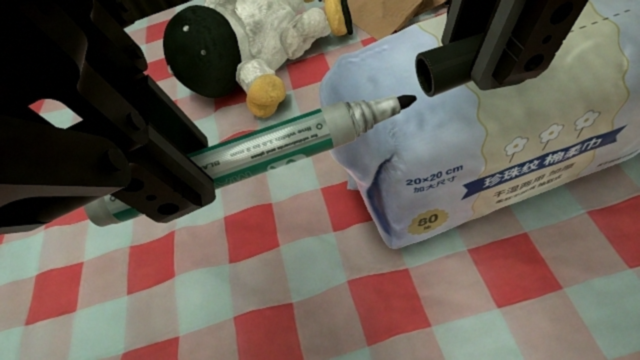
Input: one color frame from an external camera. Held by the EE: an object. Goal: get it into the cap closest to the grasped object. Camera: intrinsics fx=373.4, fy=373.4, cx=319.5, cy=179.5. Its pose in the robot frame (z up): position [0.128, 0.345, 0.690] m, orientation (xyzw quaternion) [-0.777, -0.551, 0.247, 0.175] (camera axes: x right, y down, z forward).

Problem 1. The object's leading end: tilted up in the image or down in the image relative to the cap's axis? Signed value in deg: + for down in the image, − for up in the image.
0.6
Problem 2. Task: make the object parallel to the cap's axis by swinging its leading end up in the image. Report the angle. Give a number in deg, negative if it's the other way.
0.6
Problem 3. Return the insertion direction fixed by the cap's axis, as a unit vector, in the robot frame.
[-0.01, 1.00, 0.00]
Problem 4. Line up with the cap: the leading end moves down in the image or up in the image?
up
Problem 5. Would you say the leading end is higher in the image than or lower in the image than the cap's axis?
lower
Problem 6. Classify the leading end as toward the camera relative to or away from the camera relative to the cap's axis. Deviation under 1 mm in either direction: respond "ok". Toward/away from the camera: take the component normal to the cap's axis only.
away
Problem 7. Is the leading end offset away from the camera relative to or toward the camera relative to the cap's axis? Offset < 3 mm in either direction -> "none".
away
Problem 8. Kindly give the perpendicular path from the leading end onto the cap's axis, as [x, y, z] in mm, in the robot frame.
[-2.1, 0.0, 7.2]
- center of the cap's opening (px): (424, 75)
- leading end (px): (416, 97)
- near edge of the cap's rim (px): (430, 73)
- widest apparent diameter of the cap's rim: 35 px
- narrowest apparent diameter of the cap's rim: 12 px
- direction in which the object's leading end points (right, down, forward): [0.94, -0.33, 0.01]
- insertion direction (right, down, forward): [0.94, -0.34, 0.00]
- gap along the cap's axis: 4 mm
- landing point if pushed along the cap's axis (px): (426, 93)
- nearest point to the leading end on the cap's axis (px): (413, 79)
